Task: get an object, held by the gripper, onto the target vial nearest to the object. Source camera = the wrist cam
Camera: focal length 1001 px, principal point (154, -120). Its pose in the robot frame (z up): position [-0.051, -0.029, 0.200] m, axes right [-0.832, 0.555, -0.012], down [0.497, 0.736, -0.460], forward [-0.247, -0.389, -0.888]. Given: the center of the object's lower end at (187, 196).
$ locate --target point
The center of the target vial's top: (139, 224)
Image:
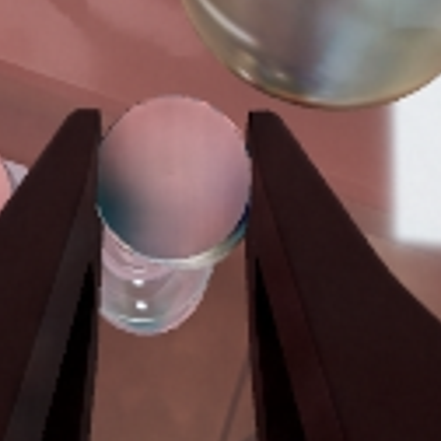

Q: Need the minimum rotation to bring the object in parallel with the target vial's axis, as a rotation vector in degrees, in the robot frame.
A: [1, -7, 0]
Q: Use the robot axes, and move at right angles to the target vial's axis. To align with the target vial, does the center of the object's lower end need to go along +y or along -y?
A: -y
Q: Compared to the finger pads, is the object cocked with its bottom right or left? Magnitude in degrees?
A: 5° right
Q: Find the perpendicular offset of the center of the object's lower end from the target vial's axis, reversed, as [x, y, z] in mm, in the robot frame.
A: [5.3, -3.6, 0.0]
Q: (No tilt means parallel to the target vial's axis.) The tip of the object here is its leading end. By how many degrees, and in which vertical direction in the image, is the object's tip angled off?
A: 5° up
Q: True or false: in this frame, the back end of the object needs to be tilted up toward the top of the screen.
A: True
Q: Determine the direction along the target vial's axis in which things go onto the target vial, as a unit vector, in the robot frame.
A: [0.00, 0.00, -1.00]
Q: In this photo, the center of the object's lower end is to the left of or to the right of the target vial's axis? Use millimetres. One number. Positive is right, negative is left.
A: 6.4
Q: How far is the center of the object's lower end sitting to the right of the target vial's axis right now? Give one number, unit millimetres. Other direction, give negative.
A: 6.4
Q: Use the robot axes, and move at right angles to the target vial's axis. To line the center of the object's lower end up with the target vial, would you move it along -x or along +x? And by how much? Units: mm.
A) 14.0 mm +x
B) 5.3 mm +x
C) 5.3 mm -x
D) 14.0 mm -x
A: B
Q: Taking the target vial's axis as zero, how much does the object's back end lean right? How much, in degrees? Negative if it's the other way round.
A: -6
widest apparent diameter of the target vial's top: 91 px
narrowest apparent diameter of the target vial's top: 86 px
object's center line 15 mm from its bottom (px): (177, 183)
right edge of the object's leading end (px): (255, 195)
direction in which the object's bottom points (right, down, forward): [0.11, 0.38, 0.92]
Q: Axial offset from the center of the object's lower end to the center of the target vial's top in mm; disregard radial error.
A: Can't tell exactly from nearly end-on: roughly 8 to 24 mm. A side view would settle it.
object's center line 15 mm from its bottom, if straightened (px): (190, 171)
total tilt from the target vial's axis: 7°
